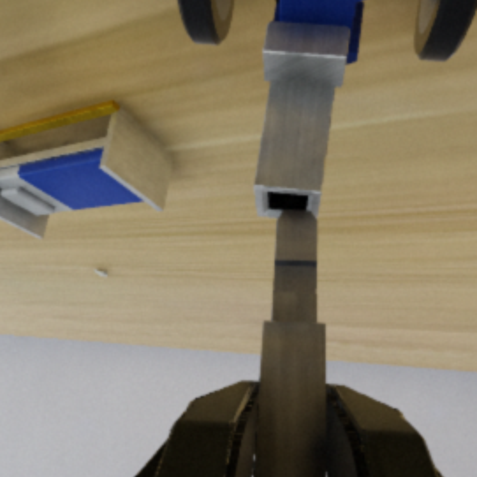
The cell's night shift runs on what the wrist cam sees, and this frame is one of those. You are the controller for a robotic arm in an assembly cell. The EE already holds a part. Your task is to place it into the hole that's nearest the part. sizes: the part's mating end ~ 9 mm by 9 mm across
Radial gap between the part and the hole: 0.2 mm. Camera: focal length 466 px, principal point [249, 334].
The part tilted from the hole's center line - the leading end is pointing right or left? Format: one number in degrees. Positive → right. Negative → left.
-5
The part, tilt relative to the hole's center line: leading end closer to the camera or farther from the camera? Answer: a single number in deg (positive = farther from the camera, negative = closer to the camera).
15
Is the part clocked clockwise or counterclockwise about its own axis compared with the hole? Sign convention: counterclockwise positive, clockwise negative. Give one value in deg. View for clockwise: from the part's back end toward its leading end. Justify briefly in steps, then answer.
Across its leading end, its midline runs from [281, 218] to [312, 219]
Matched to the hole, that would run from [281, 218] to [312, 219]
So it's rolled about 0°
Answer: 0
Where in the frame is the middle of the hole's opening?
[286, 205]
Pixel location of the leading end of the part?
[296, 218]
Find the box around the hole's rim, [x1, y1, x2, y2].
[264, 192, 310, 217]
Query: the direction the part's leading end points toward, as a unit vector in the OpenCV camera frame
[0.07, -0.89, 0.45]
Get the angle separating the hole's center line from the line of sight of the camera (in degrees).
63
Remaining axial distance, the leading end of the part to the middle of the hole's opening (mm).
2.9 mm
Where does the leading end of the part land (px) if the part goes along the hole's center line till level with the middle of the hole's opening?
[298, 207]
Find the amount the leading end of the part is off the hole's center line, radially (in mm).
2.7
